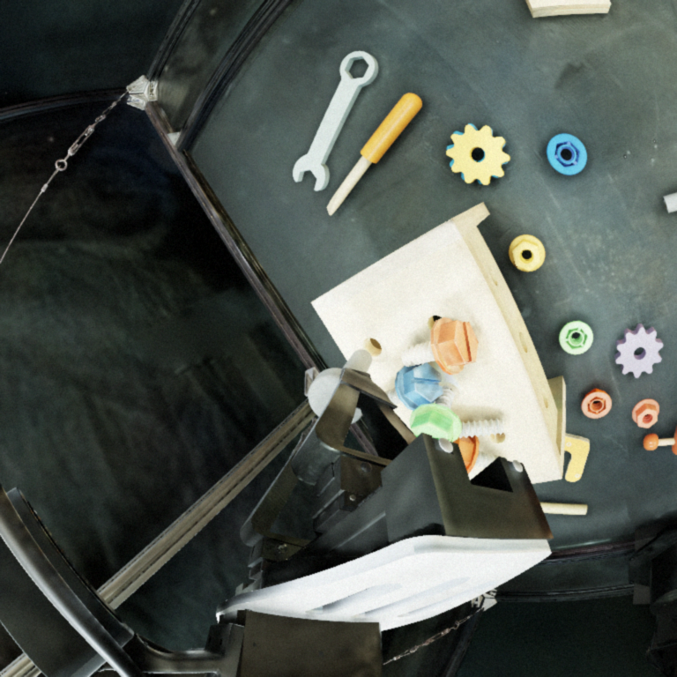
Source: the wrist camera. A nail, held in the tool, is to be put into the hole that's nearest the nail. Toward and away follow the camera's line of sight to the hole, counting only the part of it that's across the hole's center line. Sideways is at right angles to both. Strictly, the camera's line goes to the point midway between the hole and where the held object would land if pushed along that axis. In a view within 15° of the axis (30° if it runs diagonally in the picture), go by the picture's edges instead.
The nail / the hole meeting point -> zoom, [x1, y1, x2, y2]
[330, 310, 430, 410]
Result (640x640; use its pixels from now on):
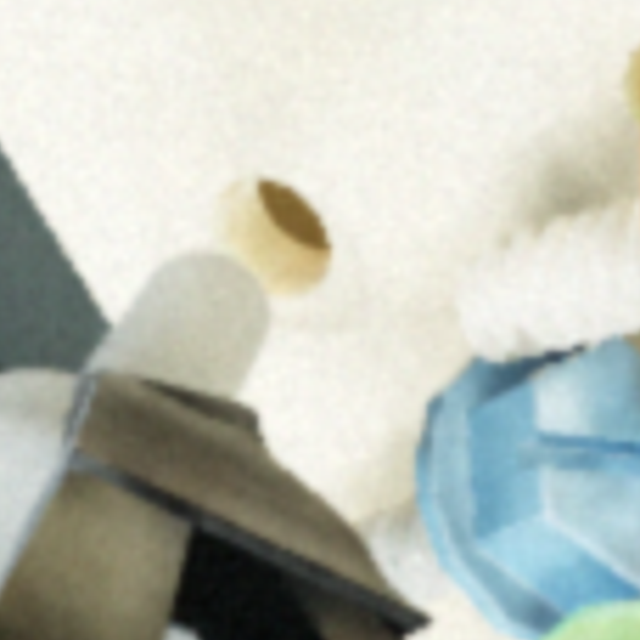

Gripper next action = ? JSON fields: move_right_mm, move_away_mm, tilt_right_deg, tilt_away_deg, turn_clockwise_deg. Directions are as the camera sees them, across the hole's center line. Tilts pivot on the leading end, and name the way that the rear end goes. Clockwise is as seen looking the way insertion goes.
{"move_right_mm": -0.5, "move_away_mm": 4.1, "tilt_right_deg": -6, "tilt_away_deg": 13, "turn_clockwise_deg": 0}

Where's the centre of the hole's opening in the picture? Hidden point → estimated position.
[270, 238]

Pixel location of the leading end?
[208, 309]

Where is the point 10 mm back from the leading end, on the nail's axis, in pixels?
[181, 352]

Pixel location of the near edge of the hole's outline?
[306, 200]

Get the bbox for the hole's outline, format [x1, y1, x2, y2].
[211, 178, 330, 297]

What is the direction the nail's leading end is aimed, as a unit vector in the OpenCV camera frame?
[0.33, -0.38, 0.86]

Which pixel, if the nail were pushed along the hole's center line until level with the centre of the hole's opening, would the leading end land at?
[292, 221]

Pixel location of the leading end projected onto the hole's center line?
[185, 326]

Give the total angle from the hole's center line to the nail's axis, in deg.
14
